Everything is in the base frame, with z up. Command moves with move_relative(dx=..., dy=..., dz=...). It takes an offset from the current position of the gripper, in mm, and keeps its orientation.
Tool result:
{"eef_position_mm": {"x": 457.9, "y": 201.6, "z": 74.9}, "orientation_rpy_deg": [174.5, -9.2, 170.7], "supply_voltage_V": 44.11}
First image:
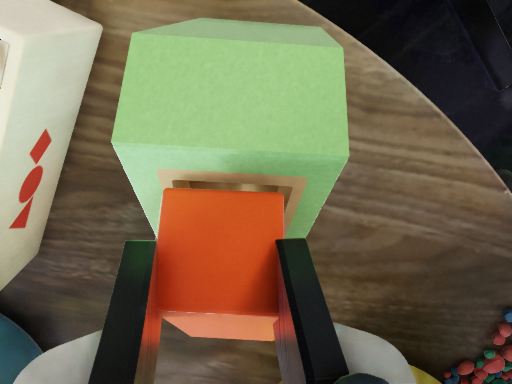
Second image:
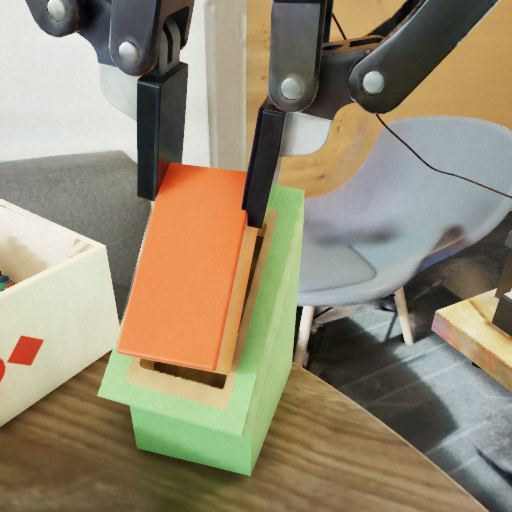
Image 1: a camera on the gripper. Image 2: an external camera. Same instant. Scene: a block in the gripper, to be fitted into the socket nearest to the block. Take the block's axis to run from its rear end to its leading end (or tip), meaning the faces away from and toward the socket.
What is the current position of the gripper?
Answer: {"x": 457.9, "y": 201.6, "z": 74.9}
